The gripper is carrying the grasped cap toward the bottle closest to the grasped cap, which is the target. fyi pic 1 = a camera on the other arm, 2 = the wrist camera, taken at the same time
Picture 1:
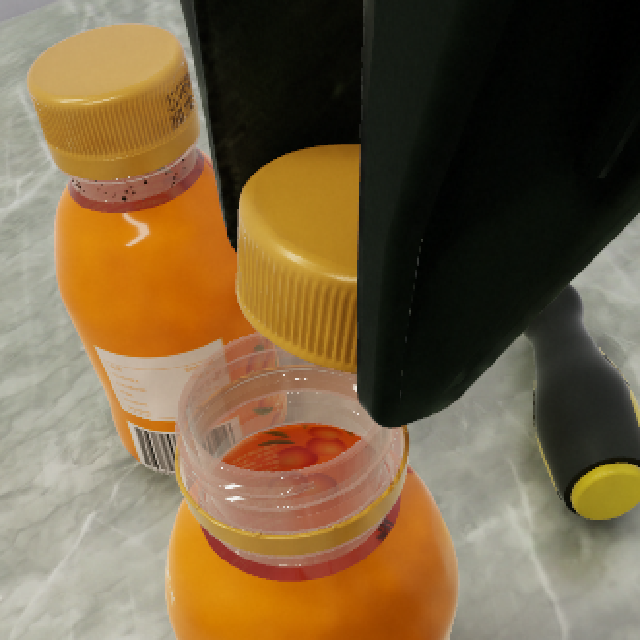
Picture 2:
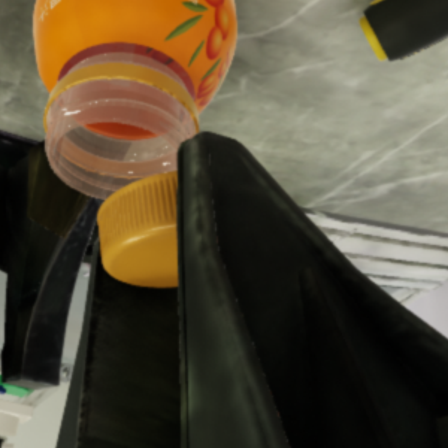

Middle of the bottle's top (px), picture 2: (116, 164)
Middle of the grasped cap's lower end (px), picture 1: (368, 295)
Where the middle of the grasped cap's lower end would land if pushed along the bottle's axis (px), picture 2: (182, 180)
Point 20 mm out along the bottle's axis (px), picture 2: (107, 235)
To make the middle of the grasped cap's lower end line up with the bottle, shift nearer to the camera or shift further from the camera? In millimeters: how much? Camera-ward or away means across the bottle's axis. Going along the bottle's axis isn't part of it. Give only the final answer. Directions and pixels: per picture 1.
Nearer, 9.4 mm
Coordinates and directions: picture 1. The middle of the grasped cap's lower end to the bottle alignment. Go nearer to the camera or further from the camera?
Nearer
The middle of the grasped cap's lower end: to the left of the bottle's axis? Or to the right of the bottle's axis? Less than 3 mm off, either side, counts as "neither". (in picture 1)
Right
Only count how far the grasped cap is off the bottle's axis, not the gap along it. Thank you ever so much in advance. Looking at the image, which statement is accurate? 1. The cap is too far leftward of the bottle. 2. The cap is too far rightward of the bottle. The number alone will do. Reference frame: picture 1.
2
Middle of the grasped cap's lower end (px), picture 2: (181, 211)
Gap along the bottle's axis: 9.3 mm
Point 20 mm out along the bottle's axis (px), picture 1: (265, 278)
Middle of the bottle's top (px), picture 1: (283, 396)
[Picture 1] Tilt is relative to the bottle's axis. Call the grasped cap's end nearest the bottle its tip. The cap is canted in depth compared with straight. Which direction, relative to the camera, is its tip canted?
Toward the camera
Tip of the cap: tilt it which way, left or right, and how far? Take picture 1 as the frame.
10° to the right
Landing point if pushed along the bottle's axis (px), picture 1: (369, 347)
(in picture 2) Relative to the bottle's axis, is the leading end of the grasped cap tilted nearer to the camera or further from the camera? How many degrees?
Nearer, 5°
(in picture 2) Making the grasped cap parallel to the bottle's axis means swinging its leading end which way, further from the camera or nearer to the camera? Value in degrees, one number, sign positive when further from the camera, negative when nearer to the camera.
5
